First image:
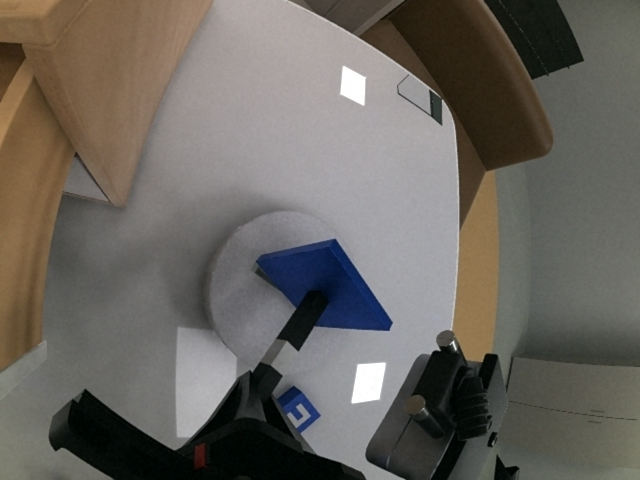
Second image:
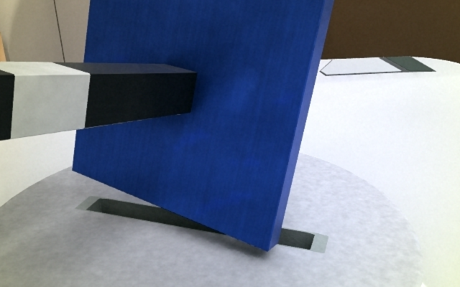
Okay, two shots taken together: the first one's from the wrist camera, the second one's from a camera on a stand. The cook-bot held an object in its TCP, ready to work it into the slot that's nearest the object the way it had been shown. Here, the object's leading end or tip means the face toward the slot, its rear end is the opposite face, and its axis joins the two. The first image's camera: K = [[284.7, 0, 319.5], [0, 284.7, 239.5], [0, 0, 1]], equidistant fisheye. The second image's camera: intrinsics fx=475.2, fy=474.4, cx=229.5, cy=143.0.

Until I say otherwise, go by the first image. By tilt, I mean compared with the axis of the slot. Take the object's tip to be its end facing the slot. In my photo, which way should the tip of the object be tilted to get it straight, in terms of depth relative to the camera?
Away from the camera
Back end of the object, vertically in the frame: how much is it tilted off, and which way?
7°, up
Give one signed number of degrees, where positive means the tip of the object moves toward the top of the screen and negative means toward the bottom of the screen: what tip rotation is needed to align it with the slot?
7
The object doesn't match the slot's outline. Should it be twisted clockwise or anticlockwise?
anticlockwise
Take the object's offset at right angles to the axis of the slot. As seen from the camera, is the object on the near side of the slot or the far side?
near
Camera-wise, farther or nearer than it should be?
Nearer
